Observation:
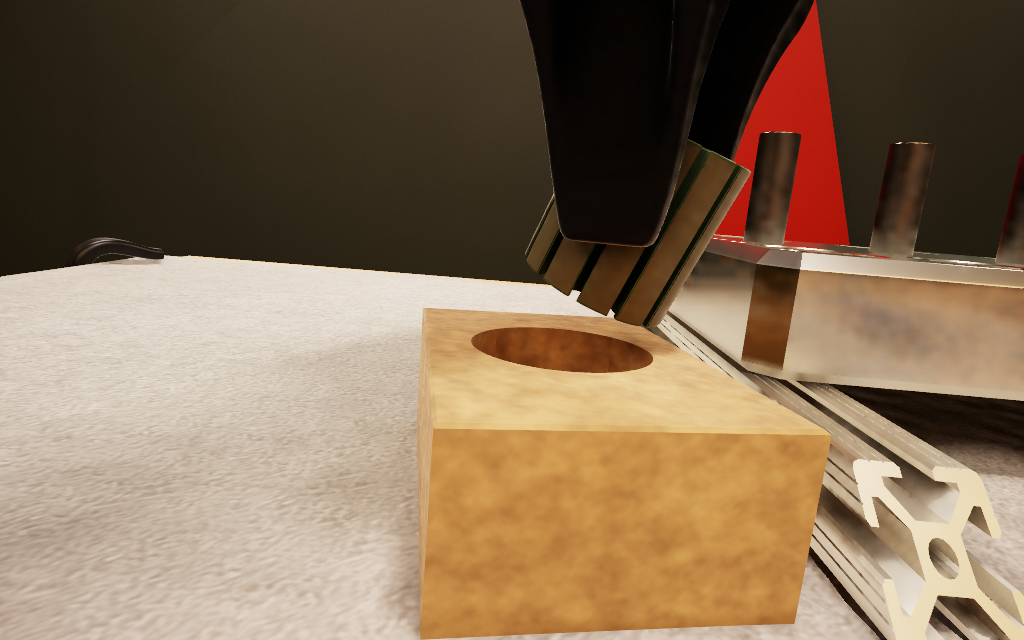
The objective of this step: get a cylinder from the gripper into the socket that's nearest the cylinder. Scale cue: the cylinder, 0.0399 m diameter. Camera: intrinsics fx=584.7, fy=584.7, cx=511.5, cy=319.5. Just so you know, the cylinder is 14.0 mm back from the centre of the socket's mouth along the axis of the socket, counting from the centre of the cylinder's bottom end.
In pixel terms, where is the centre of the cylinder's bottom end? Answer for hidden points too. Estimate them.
(592, 286)
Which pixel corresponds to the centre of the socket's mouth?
(561, 346)
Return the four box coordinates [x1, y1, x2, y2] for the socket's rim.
[471, 327, 653, 372]
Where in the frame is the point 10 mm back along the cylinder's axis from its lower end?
(610, 253)
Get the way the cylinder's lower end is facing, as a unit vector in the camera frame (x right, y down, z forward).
[-0.41, 0.84, 0.36]
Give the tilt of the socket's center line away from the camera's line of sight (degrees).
77.0 degrees
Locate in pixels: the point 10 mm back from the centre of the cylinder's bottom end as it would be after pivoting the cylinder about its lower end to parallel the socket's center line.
(596, 248)
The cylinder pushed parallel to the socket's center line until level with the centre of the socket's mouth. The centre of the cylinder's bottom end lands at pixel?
(586, 337)
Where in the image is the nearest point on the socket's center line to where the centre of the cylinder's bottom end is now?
(566, 291)
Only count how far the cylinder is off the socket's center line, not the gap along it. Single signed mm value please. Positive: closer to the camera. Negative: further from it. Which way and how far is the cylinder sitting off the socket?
-14.6
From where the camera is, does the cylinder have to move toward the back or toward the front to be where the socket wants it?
front
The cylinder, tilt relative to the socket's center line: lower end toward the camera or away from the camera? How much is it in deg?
Away, 9.5 degrees
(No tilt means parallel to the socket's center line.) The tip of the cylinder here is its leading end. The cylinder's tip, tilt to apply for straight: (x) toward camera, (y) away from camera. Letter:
x
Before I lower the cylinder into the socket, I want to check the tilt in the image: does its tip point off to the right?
No
